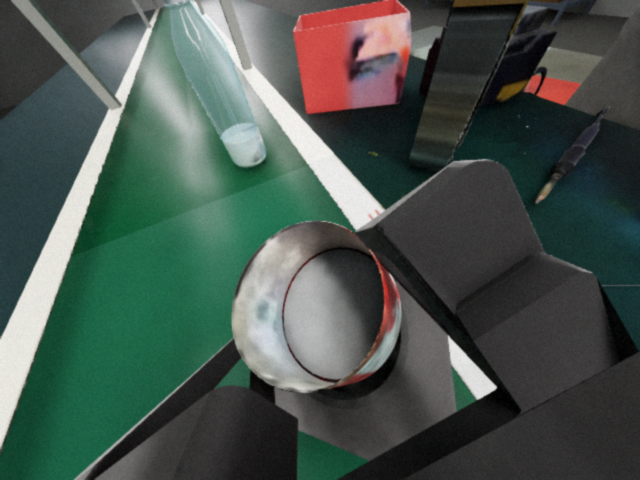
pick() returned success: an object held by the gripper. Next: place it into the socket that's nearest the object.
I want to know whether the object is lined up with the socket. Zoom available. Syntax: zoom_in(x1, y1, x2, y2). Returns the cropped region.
zoom_in(240, 220, 490, 470)
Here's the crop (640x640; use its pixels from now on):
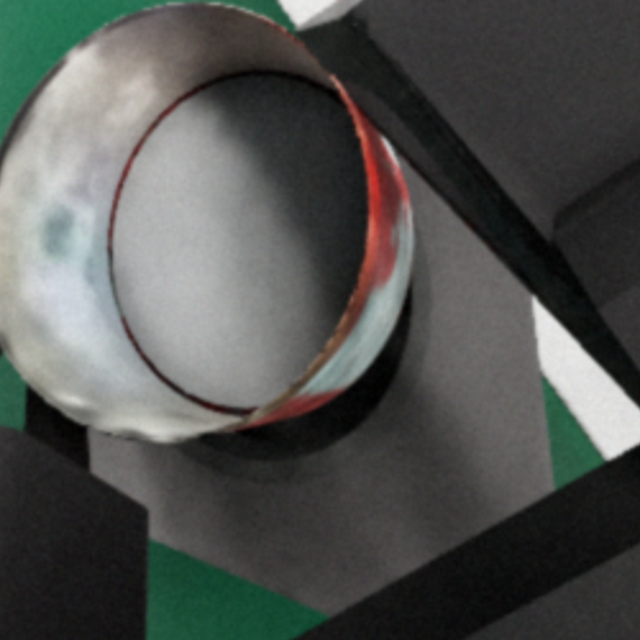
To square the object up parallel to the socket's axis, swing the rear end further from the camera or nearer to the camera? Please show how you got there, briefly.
If it were straight, the object would be seen about 24° from end-on
It's seen about 30° from end-on
Its rear end leans 30 - 24 = 6° further from the camera, so its leading end points nearer to the camera
Answer: Nearer
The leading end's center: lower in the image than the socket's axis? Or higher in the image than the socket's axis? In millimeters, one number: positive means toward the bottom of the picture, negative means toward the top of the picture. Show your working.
Leading end at [238, 218], socket at [245, 266]
Gap along the axis ≈ 16.2 mm
Pushed straight in, it lands at [260, 228]
Its miss has a component of 41.3 px toward the top of the picture
Scale that way ≈ 3.81 px/mm
Offset = 41.3 / 3.81 = 10.8 mm
Answer: -10.8
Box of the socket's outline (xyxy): [116, 121, 411, 459]
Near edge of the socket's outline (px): [410, 324]
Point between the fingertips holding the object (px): [175, 170]
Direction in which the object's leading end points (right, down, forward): [0.52, 0.43, 0.74]
